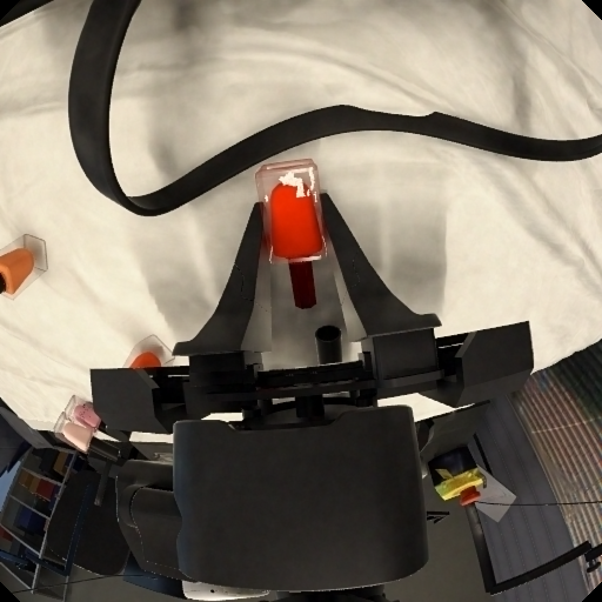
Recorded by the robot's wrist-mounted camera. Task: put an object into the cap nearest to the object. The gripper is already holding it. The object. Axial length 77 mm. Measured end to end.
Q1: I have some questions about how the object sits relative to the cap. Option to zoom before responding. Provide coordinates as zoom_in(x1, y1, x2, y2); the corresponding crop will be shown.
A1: zoom_in(210, 220, 360, 370)
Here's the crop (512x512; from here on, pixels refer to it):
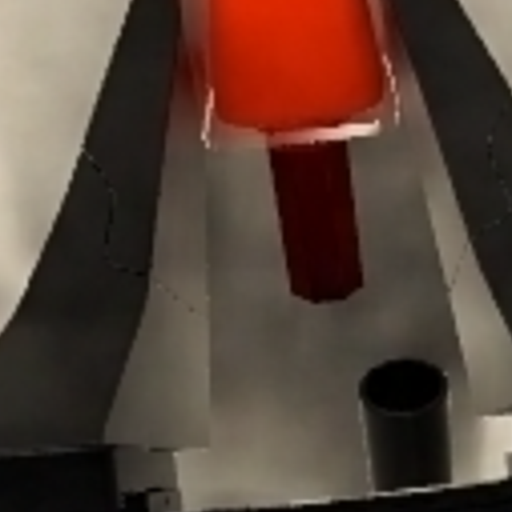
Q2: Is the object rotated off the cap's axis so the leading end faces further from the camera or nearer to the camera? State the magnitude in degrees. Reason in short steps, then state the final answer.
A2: If it were straight, the object would be seen about 56° from end-on
It's seen about 56° from end-on
Its back end leans 56 - 56 = 0°
Answer: 0 deg
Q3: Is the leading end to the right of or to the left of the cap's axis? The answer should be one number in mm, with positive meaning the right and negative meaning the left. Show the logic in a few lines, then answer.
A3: Leading end at (326, 281), cap at (403, 385)
Gap along the axis ≈ 27.0 mm
Pushed straight in, it lands at (344, 402)
Its miss has a component of 60.1 px to the left
Scale that way ≈ 5.47 px/mm
Offset = 60.1 / 5.47 = 11.0 mm
Answer: -11.0
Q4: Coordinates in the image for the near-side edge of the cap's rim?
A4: (407, 411)
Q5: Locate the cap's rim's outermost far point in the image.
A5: (399, 361)
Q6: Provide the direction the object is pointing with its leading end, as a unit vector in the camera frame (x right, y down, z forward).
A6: [0.12, 0.82, 0.56]
